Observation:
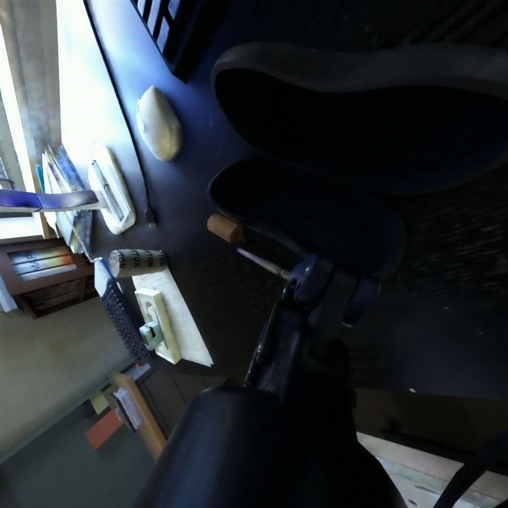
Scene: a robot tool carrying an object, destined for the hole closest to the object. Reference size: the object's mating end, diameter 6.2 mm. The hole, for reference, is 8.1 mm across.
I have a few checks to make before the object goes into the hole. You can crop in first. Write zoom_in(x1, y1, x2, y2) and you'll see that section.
zoom_in(190, 190, 290, 290)
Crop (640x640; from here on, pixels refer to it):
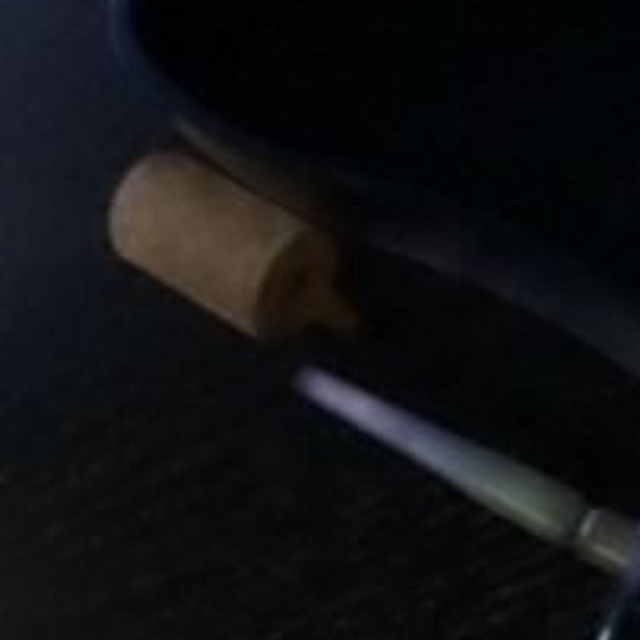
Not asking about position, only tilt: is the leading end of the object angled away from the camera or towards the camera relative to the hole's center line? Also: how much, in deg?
3 deg towards
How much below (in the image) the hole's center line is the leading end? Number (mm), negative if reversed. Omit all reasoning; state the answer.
14
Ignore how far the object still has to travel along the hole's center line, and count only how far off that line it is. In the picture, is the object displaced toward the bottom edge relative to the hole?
Yes
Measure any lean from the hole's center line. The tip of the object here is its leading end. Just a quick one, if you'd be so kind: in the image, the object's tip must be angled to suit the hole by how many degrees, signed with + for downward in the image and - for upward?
-3°
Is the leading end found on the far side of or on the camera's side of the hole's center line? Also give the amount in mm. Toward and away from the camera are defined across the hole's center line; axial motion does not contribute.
11 mm to the far side
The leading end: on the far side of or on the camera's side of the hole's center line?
Far side
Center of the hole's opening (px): (296, 288)
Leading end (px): (298, 375)
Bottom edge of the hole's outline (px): (284, 307)
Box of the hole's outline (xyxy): [281, 268, 310, 308]
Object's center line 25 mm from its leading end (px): (407, 433)
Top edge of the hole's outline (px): (307, 268)
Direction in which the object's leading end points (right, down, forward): [-0.84, -0.44, 0.31]
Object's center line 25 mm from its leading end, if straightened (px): (401, 439)
